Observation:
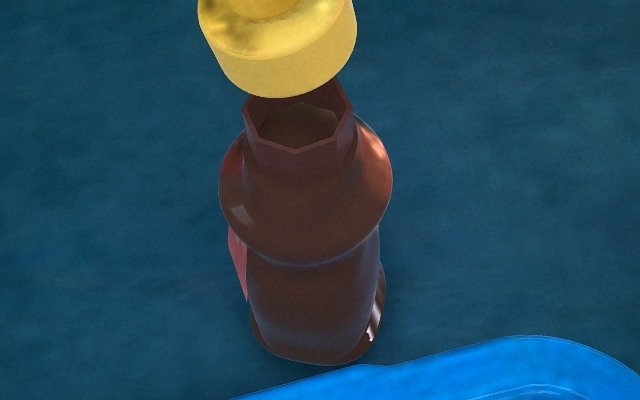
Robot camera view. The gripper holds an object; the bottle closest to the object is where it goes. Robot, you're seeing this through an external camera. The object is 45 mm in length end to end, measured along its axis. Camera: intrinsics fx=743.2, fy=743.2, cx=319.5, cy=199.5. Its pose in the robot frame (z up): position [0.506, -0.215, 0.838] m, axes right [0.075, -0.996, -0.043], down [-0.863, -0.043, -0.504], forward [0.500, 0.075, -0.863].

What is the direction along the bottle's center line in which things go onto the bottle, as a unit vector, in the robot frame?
[0.00, 0.00, -1.00]
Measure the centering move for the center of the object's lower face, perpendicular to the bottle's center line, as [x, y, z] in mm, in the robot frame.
[-5.5, -1.5, 0.0]
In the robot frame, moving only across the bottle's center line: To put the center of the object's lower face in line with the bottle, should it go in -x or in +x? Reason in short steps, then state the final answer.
Move right ≈ 0.5 mm, along [0.18, -0.98, 0.00]
Move away from the camera ≈ -5.7 mm, along [0.98, 0.18, 0.00]
x: 0.5 × 0.18 + -5.7 × 0.98 = -5.5 mm
Final answer: -x
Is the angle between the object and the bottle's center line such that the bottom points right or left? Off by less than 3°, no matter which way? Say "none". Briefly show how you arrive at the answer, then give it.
Bottom at (288, 41)
10 mm back along its center line: (278, 15)
If it were straight, that would be at (284, 12)
The difference has a component of 6.8 px left
At about 4.21 px/mm, that's 6.8 / 4.21 = 1.6 mm
Its top leans asin(1.6 / 10) = 9° that way, so its bottom points right
Final answer: Right
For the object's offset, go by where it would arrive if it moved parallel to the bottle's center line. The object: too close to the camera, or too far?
Too far
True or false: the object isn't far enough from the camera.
False
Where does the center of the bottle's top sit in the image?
(297, 107)
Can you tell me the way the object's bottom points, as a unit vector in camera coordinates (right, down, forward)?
[0.20, 0.44, 0.87]
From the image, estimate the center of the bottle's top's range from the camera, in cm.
20.1 cm
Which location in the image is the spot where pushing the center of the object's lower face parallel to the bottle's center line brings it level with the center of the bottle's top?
(293, 90)
